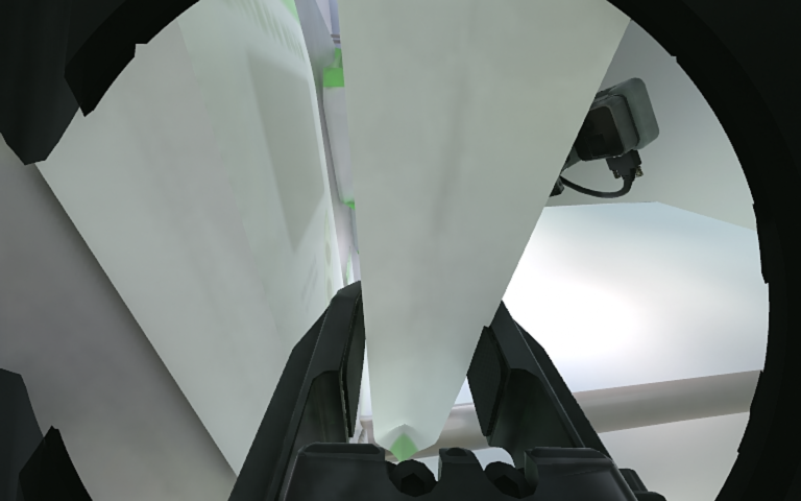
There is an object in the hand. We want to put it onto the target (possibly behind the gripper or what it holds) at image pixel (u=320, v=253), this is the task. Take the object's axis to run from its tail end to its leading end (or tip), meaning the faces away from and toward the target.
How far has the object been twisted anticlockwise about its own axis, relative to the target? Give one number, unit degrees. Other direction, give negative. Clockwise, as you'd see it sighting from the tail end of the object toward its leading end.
13
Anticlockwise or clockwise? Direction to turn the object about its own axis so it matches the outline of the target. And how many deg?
clockwise, 13°
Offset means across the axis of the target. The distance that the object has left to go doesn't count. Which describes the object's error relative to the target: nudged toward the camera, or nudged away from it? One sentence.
It's nudged toward the camera.
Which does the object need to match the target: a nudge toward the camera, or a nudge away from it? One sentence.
It needs a nudge away from the camera.
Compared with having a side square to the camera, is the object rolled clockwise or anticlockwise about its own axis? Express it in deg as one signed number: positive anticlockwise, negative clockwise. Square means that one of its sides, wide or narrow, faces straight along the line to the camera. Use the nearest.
35
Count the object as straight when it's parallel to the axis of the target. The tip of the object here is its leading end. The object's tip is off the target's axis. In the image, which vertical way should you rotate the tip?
Down
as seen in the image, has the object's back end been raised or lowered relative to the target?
it's been lowered.
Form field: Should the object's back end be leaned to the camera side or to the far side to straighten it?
The back end should be leaned 5° to the far side.
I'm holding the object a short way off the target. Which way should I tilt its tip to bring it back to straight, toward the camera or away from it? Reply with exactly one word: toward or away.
toward
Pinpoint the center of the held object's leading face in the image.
[380, 223]
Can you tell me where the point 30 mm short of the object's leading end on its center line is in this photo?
[441, 225]
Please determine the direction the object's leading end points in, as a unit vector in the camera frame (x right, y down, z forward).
[-1.00, -0.04, -0.02]
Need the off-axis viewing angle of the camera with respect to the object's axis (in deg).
87°
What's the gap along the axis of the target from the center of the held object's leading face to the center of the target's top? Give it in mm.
32 mm
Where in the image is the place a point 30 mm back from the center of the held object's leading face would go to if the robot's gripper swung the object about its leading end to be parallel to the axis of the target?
[440, 219]
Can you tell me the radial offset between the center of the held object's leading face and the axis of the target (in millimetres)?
18 mm
